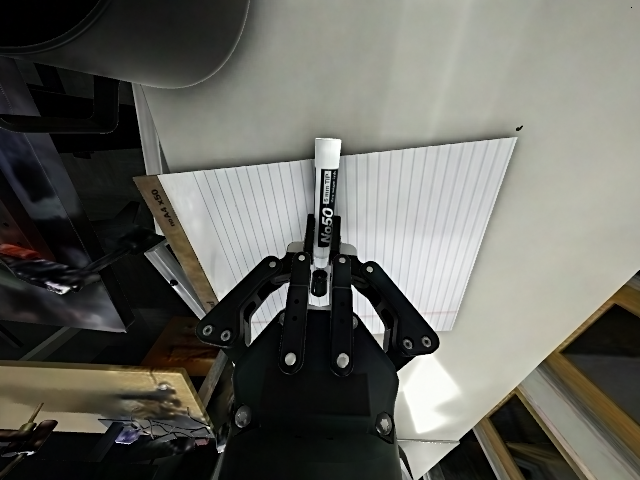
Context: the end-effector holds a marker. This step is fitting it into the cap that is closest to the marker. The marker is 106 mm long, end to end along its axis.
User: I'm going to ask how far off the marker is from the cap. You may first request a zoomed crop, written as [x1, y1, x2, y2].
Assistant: [280, 200, 380, 300]
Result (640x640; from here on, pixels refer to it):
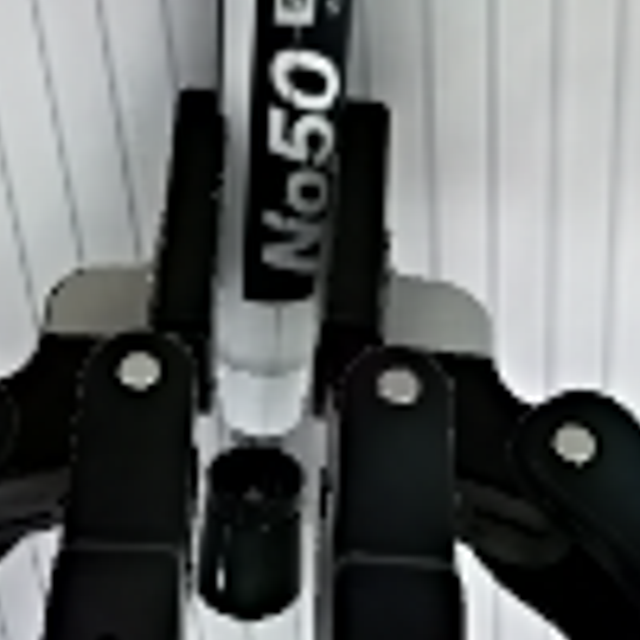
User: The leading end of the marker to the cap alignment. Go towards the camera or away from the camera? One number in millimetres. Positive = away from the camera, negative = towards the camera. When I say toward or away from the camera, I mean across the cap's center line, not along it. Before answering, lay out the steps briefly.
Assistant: Leading end at [261, 410], cap at [255, 473]
Gap along the axis ≈ 13.3 mm
Pushed straight in, it lands at [256, 480]
Its miss has a component of 7.0 px towards the camera
Scale that way ≈ 4.13 px/mm
Offset = 7.0 / 4.13 = 1.7 mm
=> 1.7
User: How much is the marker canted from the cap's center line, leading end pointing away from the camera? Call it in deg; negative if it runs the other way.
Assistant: 2
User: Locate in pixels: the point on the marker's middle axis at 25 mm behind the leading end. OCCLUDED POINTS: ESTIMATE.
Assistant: [269, 267]
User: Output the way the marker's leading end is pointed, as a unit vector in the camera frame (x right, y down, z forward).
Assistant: [-0.05, 0.86, 0.51]
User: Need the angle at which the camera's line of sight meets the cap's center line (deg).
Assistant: 51
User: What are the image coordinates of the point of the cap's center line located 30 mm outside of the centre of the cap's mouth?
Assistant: [266, 309]
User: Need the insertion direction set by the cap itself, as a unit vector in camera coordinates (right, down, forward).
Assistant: [-0.05, 0.87, 0.48]
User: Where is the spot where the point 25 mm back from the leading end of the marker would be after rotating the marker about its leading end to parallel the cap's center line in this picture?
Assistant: [270, 265]
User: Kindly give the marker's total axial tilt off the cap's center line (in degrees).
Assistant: 2
